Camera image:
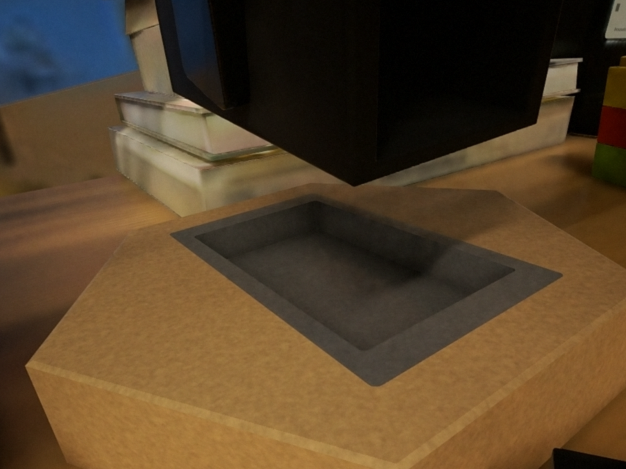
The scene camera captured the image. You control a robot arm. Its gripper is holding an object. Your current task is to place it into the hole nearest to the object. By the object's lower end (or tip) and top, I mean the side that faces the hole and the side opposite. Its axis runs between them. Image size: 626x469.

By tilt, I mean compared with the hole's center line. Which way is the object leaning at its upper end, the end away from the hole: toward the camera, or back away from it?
Toward the camera

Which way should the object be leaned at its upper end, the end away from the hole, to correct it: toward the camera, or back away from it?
Back away from it

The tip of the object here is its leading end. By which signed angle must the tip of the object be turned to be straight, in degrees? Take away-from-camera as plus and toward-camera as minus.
-9°

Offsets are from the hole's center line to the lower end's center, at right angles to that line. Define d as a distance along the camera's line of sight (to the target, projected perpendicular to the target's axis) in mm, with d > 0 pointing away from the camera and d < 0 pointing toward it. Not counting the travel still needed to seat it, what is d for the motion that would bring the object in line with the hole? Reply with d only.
8

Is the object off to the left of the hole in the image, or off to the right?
It's off to the right.
